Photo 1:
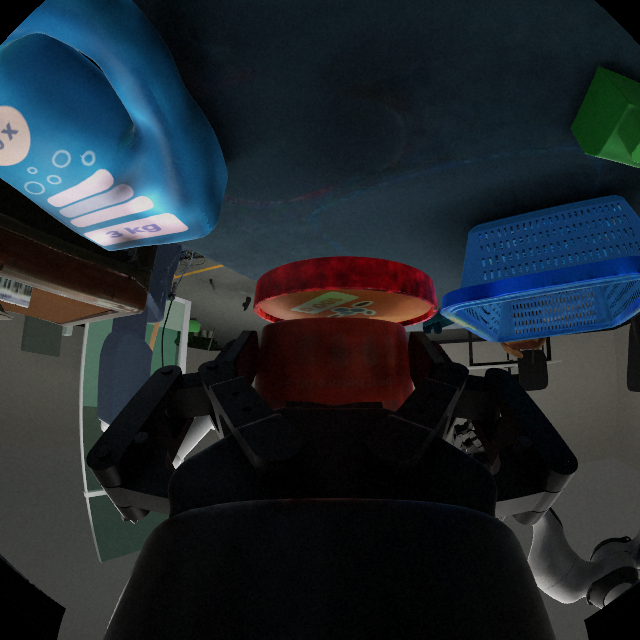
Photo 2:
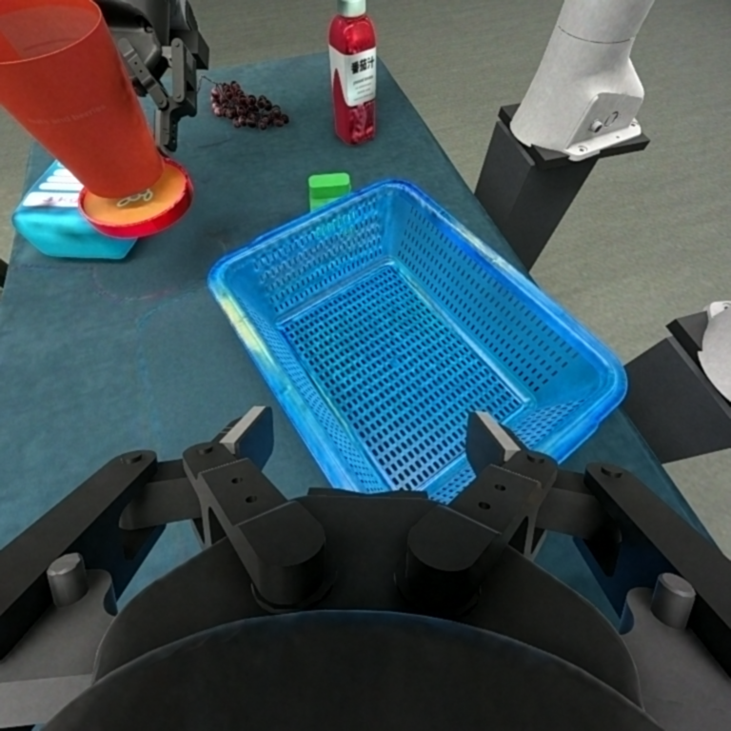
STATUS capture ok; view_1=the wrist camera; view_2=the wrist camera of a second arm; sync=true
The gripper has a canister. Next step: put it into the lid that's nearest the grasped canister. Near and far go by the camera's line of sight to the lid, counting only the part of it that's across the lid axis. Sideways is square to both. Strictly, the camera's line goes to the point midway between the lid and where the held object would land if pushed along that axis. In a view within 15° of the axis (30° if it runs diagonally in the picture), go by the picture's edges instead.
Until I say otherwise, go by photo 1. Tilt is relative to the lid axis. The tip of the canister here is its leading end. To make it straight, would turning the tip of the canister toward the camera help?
No
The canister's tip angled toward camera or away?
toward
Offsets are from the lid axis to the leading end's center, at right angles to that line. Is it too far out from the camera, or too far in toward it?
Too far in toward the camera, 11.5 mm.
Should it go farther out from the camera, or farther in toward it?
Farther out from the camera, 11.5 mm.
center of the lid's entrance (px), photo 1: x=345, y=316
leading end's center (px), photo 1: x=333, y=329
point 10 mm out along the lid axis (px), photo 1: x=345, y=331
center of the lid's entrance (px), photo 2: x=133, y=188
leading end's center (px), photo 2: x=125, y=172
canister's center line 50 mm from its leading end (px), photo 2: x=91, y=122
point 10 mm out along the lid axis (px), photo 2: x=127, y=180
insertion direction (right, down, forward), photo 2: [0.01, 0.45, 0.89]
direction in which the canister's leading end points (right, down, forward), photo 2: [-0.01, 0.42, 0.91]
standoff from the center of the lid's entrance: 10.7 mm
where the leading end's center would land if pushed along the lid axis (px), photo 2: x=131, y=181
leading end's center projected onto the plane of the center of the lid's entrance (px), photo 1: x=334, y=311
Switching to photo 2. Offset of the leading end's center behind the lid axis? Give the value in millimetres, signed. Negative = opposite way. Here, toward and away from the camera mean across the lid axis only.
13.2
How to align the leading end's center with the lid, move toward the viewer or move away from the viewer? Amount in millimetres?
toward, 13.2 mm
